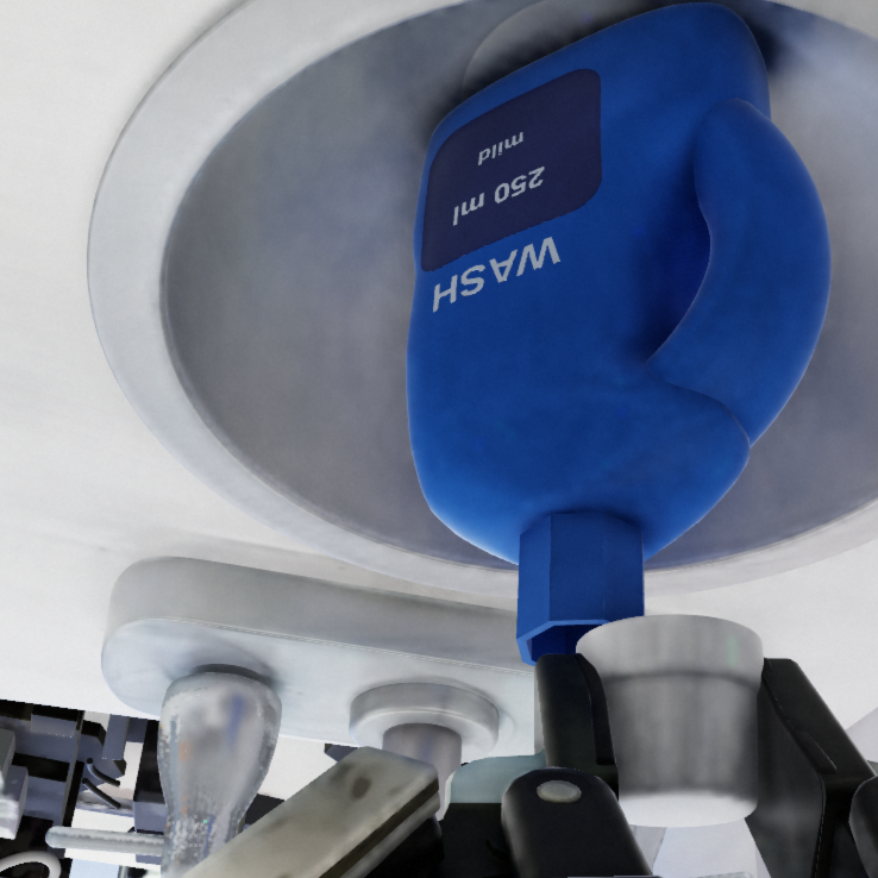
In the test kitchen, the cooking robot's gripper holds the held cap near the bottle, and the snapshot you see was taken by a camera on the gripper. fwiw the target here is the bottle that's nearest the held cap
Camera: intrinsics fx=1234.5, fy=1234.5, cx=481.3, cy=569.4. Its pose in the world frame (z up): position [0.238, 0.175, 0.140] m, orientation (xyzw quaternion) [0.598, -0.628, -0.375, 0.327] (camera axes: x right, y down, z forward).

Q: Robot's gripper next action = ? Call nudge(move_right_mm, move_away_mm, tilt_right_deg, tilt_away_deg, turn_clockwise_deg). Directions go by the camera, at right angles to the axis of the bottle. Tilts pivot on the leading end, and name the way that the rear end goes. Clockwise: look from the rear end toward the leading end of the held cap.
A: nudge(-12.3, 12.6, 0, -7, 0)
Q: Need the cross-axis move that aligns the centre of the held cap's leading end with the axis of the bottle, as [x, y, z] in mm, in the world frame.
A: [-13.0, 11.8, 0.0]
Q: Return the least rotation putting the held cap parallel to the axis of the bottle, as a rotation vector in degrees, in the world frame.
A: [0, 7, 0]
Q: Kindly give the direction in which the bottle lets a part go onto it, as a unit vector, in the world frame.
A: [0.00, 0.00, -1.00]
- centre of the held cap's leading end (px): (668, 646)
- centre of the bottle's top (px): (582, 649)
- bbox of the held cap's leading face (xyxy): [575, 612, 762, 674]
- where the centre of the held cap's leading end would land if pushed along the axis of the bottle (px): (666, 608)
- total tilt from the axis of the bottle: 7.4 degrees
